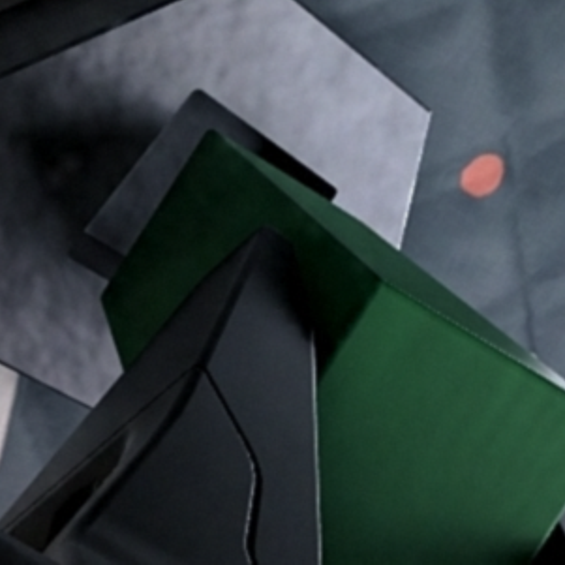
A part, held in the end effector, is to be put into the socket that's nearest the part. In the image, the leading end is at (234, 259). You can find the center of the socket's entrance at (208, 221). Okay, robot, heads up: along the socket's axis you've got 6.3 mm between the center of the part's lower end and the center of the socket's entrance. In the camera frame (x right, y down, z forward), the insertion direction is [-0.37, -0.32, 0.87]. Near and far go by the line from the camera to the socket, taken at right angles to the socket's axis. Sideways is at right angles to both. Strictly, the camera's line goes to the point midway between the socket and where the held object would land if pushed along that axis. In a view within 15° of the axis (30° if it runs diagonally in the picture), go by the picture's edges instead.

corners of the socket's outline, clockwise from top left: (196, 86), (340, 190), (218, 345), (64, 255)
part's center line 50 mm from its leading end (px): (346, 407)
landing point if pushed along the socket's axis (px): (220, 240)
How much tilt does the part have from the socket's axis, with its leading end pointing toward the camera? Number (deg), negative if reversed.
-11.7
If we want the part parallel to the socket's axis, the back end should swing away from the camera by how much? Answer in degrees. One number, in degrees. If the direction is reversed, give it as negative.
11.7
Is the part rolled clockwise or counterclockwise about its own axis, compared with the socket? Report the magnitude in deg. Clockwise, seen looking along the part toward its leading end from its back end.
counterclockwise, 4.1°
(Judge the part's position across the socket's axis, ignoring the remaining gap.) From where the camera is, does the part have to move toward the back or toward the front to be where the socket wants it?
front
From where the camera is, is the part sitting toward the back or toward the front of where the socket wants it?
back
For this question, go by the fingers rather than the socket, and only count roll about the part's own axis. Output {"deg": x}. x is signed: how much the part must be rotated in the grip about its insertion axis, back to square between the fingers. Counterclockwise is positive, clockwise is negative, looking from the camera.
{"deg": -5.7}
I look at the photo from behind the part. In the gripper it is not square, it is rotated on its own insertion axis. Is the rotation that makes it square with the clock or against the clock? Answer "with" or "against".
with
